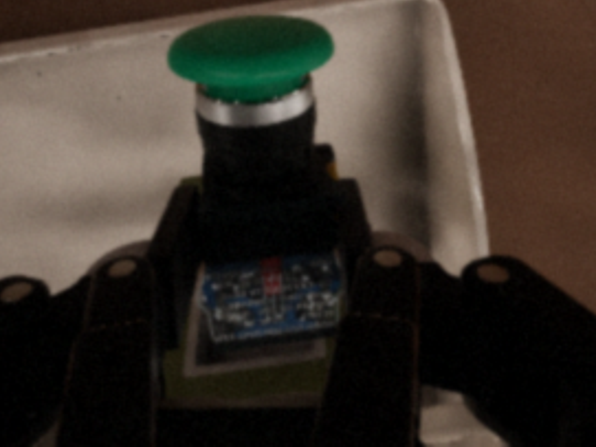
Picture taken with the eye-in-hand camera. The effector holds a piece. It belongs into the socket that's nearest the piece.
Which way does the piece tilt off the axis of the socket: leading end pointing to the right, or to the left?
left

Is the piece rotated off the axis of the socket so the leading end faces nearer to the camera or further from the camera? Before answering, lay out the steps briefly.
Leading end at (272, 303)
50 mm back along its center line: (258, 139)
If it were straight, that would be at (237, 159)
The difference has a component of 17.6 px further from the camera
At about 2.47 px/mm, that's 17.6 / 2.47 = 7.1 mm
Its back end leans asin(7.1 / 50) = 8° that way, so its leading end points nearer to the camera
Final answer: nearer

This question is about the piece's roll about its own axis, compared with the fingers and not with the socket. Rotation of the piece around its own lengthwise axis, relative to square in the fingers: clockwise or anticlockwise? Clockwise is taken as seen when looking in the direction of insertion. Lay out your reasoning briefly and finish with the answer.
Across its leading end, its midline runs from (214, 311) to (329, 295)
Square in the fingers, that would run from (214, 306) to (330, 300)
So it's rolled about 7° anticlockwise
Final answer: anticlockwise

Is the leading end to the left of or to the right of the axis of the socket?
right

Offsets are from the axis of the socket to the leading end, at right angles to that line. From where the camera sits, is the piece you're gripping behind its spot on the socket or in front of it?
In front

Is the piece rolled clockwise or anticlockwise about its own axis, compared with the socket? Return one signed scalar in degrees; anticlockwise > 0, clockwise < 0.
5

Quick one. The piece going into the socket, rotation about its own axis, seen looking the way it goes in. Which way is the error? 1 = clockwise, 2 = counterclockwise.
2

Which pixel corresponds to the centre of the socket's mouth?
(254, 311)

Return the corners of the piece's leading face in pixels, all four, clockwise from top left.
(214, 274), (320, 261), (340, 336), (213, 354)

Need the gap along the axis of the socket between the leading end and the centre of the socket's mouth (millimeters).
19.0 mm

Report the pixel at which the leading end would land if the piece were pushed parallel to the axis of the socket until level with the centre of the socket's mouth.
(283, 348)
